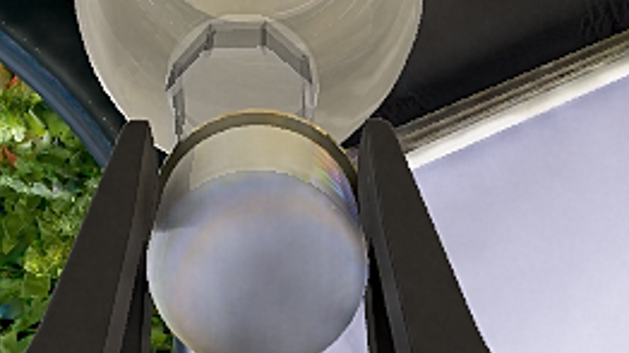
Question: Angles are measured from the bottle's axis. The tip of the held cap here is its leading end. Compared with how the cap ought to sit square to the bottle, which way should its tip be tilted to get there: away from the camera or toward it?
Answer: Toward it
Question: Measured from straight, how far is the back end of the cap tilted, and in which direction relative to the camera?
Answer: 4°, toward the camera
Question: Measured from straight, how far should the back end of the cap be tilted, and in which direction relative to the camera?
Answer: 4°, away from the camera
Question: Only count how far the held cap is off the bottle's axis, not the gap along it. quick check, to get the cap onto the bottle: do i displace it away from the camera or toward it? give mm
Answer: toward the camera, 11.2 mm
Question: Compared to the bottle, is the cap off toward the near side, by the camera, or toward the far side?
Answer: Toward the far side, 11.2 mm.
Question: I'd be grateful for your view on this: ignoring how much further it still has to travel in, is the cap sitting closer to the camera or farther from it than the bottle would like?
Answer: farther
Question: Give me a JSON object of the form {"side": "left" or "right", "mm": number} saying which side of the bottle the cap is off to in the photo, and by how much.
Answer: {"side": "right", "mm": 3.3}
